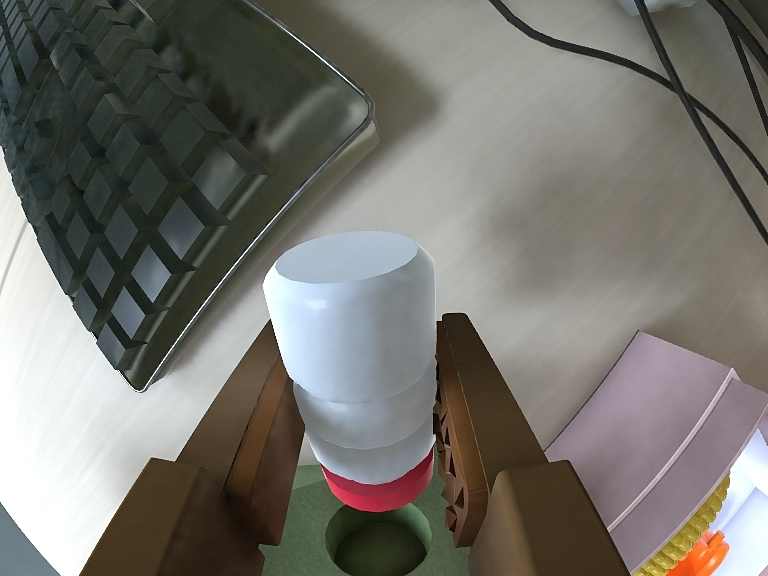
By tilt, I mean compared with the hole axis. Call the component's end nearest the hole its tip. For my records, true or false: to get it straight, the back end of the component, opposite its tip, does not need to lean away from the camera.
False
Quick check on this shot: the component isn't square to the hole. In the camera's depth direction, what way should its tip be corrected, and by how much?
Toward the camera, 3°
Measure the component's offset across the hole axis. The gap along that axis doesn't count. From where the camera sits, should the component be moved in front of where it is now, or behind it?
in front
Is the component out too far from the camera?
Yes
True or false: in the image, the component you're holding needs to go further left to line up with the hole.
True
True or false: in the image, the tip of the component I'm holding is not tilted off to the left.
True
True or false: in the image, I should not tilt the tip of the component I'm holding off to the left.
False
